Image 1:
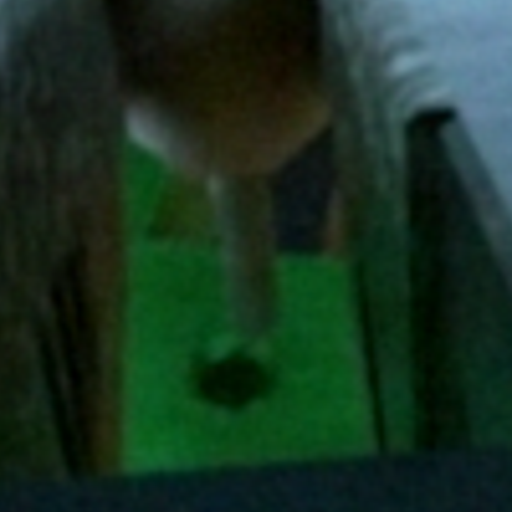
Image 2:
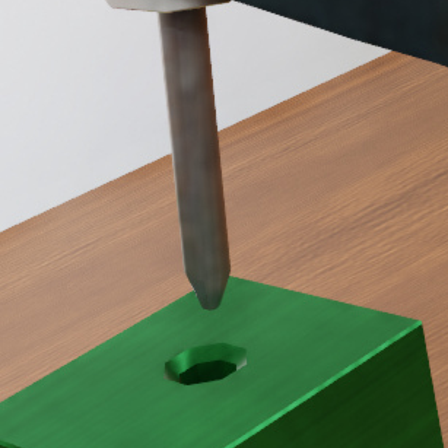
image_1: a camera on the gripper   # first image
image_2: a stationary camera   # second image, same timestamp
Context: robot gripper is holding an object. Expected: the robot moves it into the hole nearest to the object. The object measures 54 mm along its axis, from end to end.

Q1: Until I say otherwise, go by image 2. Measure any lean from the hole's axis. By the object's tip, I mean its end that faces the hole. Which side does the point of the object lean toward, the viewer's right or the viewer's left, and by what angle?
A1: The viewer's left, 6°

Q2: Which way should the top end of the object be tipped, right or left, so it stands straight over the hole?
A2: It should be tipped left.

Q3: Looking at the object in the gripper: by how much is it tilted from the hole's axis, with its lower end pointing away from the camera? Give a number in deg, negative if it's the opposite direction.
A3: 2

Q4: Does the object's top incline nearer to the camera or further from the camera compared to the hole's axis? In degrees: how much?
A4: nearer, 2 degrees

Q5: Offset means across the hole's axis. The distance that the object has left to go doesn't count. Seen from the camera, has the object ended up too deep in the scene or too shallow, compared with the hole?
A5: Too deep

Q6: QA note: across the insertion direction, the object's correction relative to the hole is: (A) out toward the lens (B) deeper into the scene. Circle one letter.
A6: A

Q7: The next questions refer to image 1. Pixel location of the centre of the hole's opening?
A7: [232, 373]

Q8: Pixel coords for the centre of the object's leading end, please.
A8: [259, 337]

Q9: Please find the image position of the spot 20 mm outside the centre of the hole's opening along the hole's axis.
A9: [202, 222]

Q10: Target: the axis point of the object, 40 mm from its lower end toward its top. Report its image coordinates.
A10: [218, 24]

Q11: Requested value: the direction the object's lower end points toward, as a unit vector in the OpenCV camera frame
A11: [0.07, 0.63, 0.77]

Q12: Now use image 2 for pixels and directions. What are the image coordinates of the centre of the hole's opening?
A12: [205, 363]

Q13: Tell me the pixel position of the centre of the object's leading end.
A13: [211, 307]

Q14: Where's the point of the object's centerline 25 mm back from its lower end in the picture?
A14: [186, 61]

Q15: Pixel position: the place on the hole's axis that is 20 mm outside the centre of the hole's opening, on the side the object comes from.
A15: [162, 171]

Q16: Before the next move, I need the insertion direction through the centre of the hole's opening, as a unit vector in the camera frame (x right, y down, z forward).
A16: [0.20, 0.91, 0.36]

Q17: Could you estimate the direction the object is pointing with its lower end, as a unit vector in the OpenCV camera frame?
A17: [0.09, 0.92, 0.39]

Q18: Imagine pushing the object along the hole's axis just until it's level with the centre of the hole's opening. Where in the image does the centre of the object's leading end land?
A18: [220, 349]

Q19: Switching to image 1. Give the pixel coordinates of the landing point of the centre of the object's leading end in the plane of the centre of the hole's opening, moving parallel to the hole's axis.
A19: [265, 369]
